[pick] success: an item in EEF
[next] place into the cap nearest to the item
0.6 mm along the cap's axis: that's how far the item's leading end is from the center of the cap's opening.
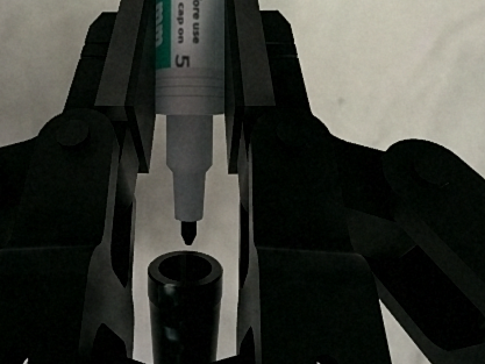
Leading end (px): [188, 244]
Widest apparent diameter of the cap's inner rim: 53 px
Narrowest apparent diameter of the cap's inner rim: 27 px
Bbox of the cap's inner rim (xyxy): [158, 254, 211, 281]
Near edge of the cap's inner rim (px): [185, 281]
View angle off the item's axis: 71.1°
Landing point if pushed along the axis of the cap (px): [188, 247]
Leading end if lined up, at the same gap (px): [185, 264]
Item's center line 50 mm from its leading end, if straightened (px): [190, 32]
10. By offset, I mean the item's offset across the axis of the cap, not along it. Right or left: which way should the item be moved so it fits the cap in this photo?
left
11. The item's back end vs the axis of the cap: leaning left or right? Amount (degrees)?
0.0°
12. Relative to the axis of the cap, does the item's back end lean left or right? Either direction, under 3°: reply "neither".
neither
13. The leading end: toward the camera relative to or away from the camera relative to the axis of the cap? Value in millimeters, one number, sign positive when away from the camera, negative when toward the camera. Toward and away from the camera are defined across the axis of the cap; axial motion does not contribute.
10
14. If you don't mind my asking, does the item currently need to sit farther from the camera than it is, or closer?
closer
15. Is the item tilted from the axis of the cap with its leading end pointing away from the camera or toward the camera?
Toward
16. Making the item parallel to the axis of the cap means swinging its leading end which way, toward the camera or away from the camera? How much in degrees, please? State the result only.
Away, 6.5°
